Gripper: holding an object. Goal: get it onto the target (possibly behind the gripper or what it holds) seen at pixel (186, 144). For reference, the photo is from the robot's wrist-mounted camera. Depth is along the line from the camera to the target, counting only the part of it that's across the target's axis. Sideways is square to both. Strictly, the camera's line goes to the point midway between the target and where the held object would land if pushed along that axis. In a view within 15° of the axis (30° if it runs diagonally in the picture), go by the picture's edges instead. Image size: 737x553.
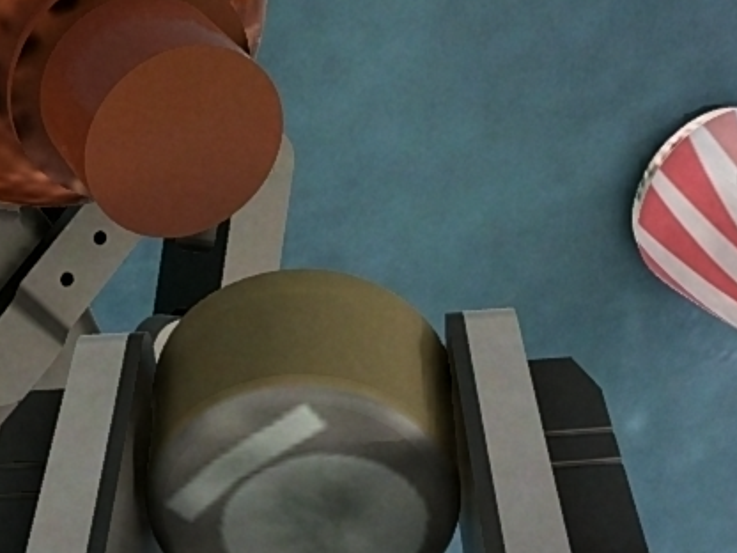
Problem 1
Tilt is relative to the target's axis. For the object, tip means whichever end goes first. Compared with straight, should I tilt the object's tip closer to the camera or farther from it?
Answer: Closer to the camera.
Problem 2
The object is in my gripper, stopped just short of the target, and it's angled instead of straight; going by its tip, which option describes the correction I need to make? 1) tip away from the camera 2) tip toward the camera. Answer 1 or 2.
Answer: 2
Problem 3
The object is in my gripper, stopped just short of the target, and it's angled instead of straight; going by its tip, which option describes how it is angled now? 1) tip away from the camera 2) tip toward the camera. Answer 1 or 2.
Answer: 1
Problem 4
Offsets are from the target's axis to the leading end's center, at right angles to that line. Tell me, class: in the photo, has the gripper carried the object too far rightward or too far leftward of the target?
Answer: It has carried it too far leftward.
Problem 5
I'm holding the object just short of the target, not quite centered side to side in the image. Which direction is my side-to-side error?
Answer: Leftward.
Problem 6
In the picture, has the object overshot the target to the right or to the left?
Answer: It has overshot to the left.
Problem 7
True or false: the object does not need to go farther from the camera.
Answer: True
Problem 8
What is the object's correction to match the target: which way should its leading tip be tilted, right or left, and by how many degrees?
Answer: Left, 22 degrees
